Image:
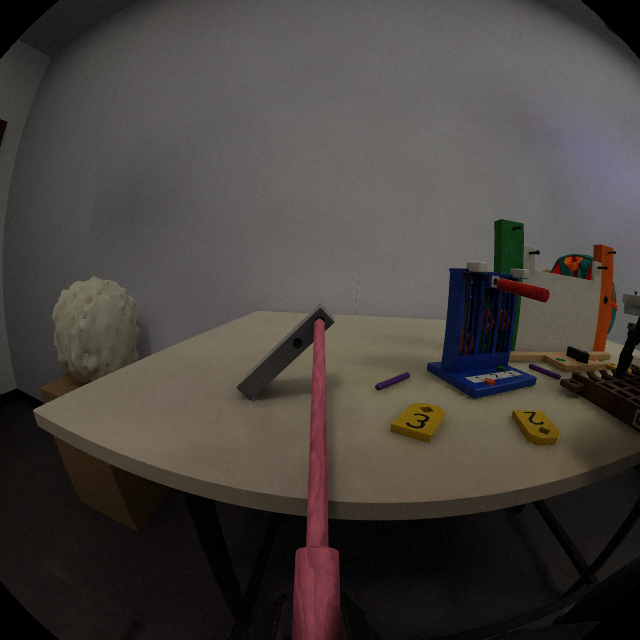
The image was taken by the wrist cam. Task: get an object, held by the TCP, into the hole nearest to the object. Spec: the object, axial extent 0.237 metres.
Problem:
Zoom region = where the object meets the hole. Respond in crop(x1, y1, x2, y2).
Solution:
crop(280, 270, 380, 370)
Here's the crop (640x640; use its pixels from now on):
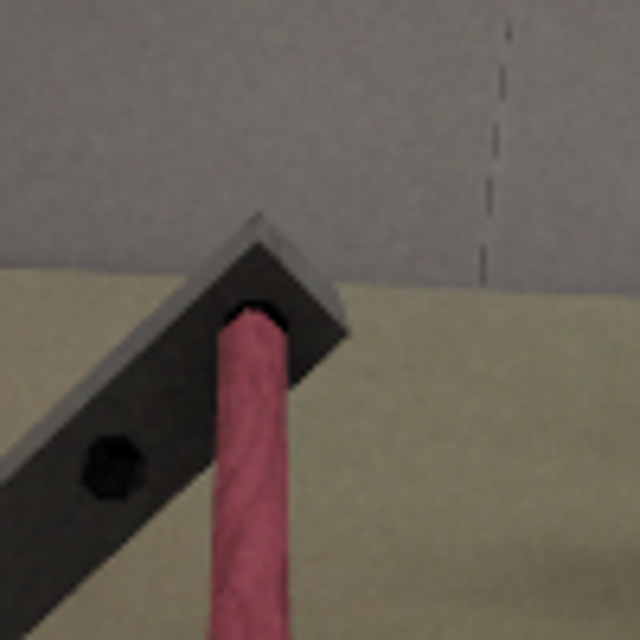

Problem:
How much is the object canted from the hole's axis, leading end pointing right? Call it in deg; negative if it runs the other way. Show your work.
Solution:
Leading end at [252, 320]
50 mm back along its center line: [250, 520]
If it were straight, that would be at [248, 388]
The difference has a component of 1.4 px right
At about 8.5 px/mm, that's 1.4 / 8.5 = 0.2 mm
Its rear end leans asin(0.2 / 50) = 0° that way
Final answer: 0

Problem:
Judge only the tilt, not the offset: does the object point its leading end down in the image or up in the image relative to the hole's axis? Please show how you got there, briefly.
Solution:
Leading end at [252, 320]
50 mm back along its center line: [250, 520]
If it were straight, that would be at [248, 388]
The difference has a component of 137.9 px down in the image
At about 8.26 px/mm, that's 137.9 / 8.26 = 16.7 mm
Its rear end leans asin(16.7 / 50) = 20° that way, so its leading end points up in the image
Final answer: up

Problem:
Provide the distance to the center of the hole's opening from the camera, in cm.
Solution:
26.2 cm

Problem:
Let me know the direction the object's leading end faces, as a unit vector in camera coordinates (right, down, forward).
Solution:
[0.00, -0.48, 0.88]

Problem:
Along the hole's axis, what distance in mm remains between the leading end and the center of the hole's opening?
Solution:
Can't tell exactly from nearly end-on: roughly 0 to 4 mm. A side view would settle it.

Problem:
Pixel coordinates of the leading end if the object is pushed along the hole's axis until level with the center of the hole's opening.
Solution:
[252, 319]

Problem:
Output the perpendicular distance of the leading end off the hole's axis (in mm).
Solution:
2.3 mm

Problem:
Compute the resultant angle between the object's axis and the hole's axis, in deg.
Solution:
20°
